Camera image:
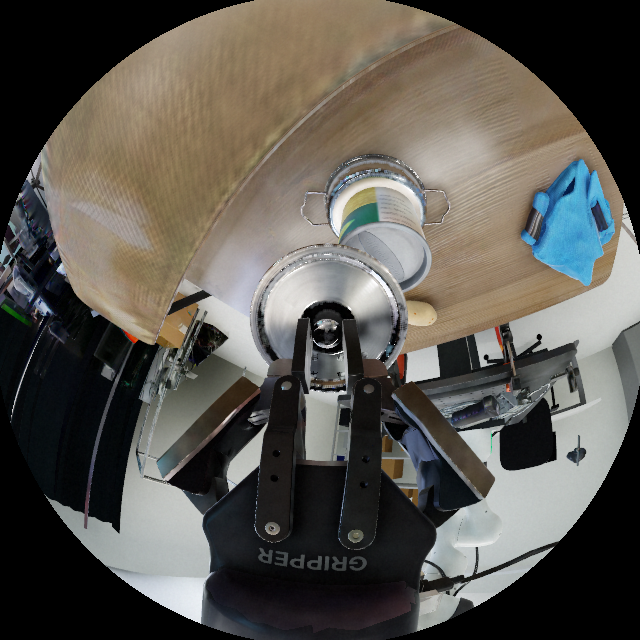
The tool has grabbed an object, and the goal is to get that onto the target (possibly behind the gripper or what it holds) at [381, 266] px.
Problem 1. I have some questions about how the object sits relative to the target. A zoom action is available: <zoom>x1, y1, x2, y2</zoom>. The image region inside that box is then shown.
<zoom>220, 140, 490, 410</zoom>
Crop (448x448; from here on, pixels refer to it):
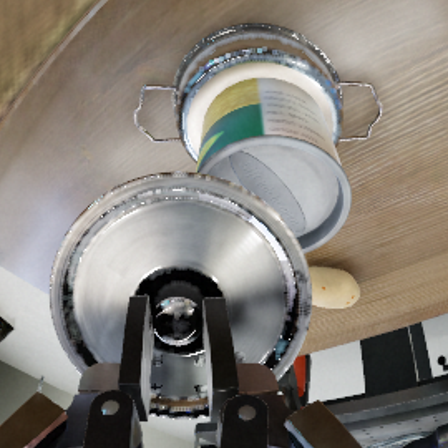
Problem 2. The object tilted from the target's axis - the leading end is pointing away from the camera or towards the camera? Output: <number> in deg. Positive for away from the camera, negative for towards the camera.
36
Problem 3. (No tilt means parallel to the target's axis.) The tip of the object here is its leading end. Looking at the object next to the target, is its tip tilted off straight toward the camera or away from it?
Its tip is tilted off away from the camera.
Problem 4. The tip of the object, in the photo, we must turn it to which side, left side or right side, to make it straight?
right
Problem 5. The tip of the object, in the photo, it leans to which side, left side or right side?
left
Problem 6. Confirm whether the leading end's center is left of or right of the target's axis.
left
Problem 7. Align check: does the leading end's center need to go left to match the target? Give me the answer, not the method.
no
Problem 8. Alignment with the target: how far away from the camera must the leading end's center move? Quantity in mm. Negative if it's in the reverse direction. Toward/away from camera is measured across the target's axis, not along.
-13.3
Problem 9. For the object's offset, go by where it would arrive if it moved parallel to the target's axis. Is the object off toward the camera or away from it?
away
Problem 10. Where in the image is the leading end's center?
[179, 308]
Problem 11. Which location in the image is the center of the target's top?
[267, 210]
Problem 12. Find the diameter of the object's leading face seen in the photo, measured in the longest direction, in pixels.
222 px
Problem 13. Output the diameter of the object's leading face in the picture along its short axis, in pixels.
207 px
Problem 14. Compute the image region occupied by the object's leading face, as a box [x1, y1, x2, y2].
[70, 193, 291, 401]
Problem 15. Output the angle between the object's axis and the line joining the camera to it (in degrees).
22°
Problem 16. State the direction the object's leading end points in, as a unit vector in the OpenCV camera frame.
[0.08, -0.35, 0.93]
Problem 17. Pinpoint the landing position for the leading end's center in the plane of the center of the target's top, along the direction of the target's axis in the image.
[190, 228]
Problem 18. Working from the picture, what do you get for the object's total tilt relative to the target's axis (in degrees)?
36°
